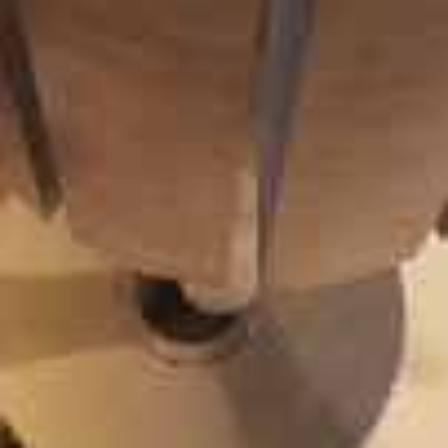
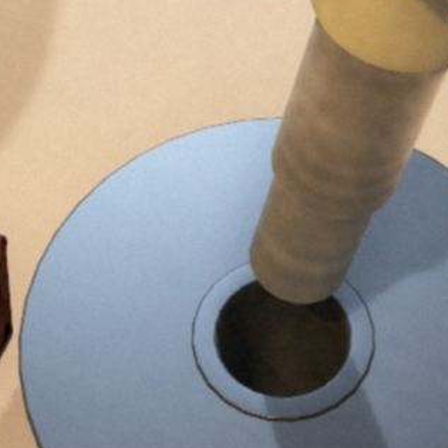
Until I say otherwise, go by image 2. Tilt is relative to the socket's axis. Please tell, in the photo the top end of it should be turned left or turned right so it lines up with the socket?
left

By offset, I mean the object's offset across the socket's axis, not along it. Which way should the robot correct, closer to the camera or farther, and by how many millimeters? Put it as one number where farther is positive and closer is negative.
-3.4 mm

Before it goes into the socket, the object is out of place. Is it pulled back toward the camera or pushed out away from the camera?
Pushed out

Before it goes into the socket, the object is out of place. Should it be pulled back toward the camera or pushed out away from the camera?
Pulled back

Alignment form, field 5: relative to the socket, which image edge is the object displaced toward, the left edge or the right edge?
Right edge

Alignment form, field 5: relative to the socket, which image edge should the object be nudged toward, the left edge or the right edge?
Left edge
